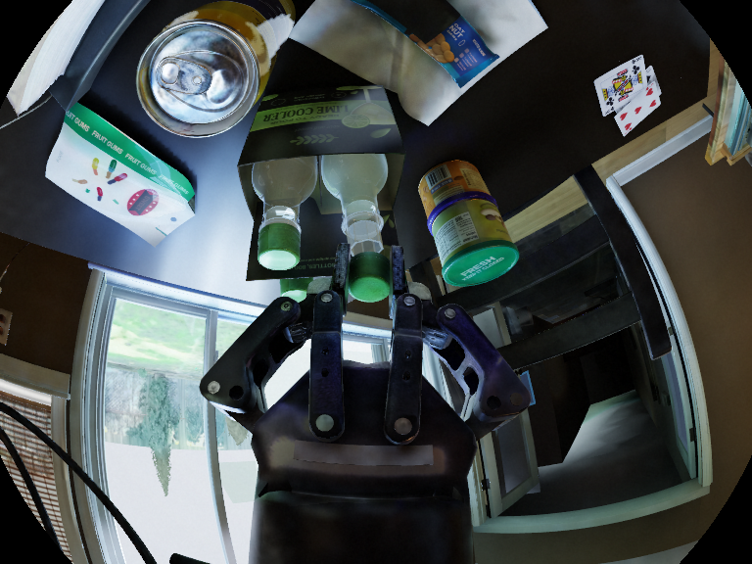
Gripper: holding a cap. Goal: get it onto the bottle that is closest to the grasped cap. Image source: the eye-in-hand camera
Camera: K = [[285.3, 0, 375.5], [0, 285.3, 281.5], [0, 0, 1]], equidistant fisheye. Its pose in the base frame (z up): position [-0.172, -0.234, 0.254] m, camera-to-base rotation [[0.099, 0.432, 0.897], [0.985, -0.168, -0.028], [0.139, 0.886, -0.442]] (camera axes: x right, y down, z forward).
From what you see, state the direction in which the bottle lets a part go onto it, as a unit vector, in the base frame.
[0.00, 0.00, -1.00]

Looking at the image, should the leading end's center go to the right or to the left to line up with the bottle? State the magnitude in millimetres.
0.6 mm left

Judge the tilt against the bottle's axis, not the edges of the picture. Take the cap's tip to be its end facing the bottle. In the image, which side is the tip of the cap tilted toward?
Right

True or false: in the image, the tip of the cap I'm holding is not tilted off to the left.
True

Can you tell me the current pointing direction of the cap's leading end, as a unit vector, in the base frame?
[0.26, 0.12, -0.96]

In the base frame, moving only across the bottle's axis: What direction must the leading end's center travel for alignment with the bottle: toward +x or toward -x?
-x

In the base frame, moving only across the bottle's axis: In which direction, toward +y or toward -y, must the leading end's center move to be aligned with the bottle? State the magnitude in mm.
0.2 mm -y

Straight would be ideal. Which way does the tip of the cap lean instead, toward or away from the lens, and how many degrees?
Away from the lens, 15°

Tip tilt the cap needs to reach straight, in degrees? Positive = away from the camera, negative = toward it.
-15°

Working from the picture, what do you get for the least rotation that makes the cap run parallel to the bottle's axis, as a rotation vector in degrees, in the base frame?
[-7, 15, 0]

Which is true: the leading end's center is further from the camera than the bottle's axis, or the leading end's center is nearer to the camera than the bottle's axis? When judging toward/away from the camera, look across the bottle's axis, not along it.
further
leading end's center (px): [369, 267]
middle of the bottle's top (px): [366, 249]
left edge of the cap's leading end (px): [348, 268]
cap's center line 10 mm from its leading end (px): [369, 279]
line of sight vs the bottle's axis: 57°
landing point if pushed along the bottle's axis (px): [368, 256]
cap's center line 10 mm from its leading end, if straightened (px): [372, 281]
